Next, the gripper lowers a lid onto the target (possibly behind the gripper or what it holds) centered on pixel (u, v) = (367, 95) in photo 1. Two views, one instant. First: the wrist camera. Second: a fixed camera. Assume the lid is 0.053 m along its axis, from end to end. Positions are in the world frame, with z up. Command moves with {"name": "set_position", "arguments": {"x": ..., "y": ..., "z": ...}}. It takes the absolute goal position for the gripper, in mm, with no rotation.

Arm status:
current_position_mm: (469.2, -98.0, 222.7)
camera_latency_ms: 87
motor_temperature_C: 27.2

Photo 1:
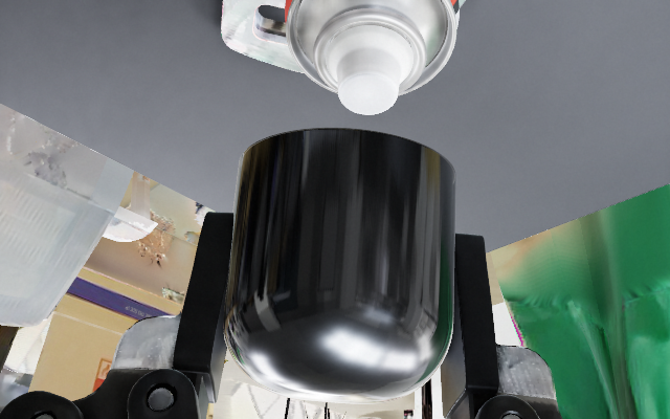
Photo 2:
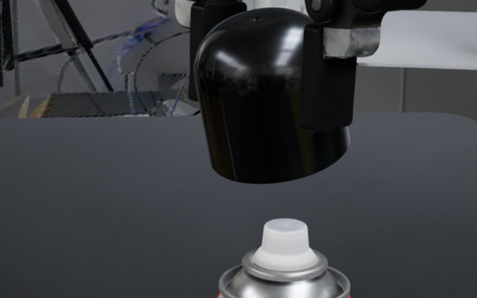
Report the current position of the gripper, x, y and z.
(469.2, -98.0, 222.7)
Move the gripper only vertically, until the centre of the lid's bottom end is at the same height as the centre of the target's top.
{"name": "set_position", "arguments": {"x": 469.2, "y": -98.0, "z": 194.3}}
